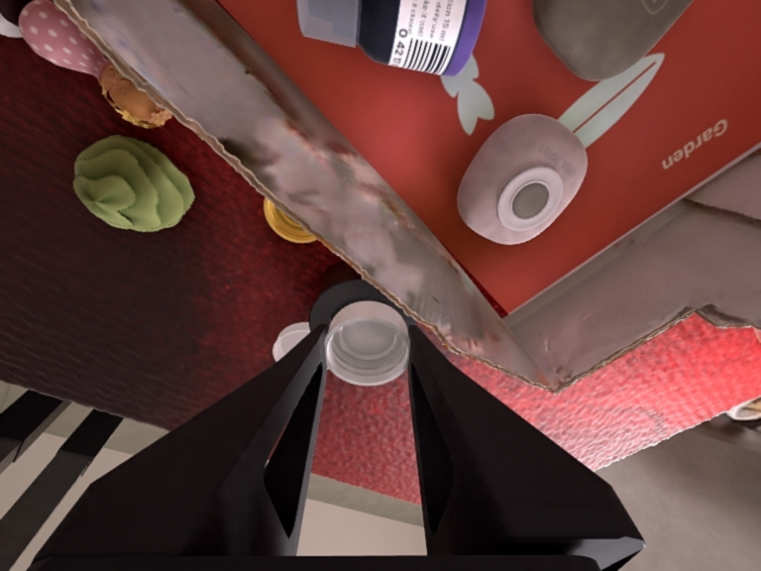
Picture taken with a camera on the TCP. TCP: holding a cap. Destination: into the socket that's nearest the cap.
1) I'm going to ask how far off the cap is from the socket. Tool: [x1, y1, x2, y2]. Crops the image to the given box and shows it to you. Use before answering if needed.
[230, 170, 480, 420]
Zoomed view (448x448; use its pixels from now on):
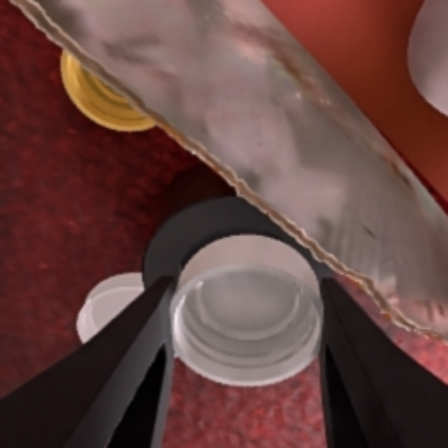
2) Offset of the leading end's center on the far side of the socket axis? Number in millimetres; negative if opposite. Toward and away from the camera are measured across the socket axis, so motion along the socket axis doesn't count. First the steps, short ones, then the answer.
Leading end at (248, 290), socket at (239, 276)
Gap along the axis ≈ 31.7 mm
Pushed straight in, it lands at (243, 218)
Its miss has a component of 57.7 px nearer to the camera
Scale that way ≈ 2.59 px/mm
Offset = 57.7 / 2.59 = 22.3 mm
Answer: -22.3
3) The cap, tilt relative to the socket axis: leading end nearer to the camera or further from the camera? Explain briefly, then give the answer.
If it were straight, the cap would be seen about 42° from end-on
It's seen about 37° from end-on
Its rear end leans 42 - 37 = 5° nearer to the camera, so its leading end points further from the camera
Answer: further
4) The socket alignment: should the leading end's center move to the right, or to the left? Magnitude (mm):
left, 2.2 mm
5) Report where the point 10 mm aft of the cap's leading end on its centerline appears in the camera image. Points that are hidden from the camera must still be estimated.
(247, 318)
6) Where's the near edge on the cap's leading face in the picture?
(245, 231)
